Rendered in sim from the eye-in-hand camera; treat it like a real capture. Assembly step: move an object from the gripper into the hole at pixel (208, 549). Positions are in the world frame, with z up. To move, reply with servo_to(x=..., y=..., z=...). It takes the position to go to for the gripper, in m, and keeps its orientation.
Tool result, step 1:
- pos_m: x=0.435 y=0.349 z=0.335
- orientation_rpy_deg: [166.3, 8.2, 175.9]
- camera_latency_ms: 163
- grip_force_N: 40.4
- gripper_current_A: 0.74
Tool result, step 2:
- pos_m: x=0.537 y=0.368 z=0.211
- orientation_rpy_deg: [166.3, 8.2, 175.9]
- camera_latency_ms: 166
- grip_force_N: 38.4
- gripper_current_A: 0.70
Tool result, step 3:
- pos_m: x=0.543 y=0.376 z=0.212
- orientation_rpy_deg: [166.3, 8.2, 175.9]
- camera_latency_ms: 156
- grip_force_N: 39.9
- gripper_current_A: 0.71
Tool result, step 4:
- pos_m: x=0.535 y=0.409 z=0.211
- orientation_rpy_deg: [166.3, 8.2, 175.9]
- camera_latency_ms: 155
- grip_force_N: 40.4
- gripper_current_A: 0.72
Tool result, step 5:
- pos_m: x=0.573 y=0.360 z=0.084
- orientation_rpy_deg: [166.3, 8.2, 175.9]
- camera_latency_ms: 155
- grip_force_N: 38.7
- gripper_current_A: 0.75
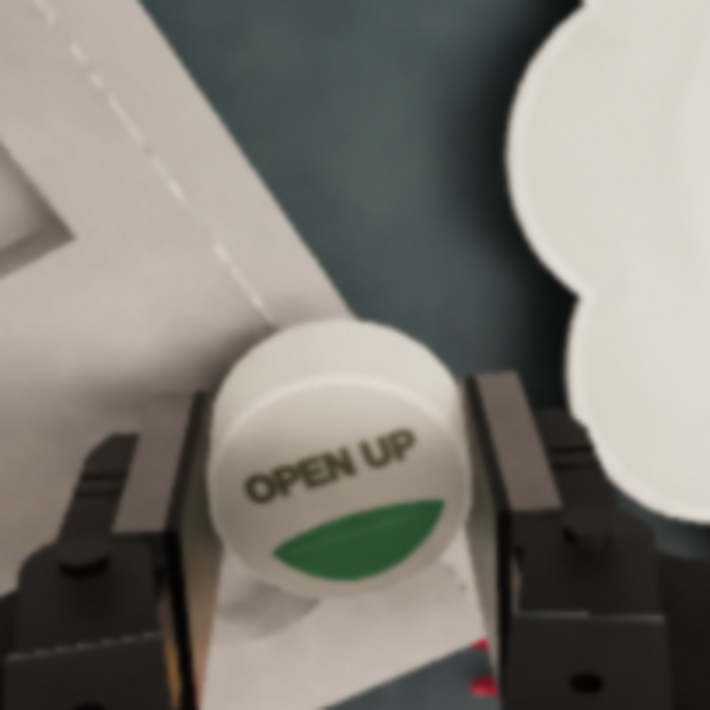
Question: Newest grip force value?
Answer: 38.7 N

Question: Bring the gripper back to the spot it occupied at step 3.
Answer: servo_to(x=0.543, y=0.376, z=0.212)

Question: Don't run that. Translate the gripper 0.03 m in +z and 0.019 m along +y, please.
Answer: servo_to(x=0.573, y=0.379, z=0.114)
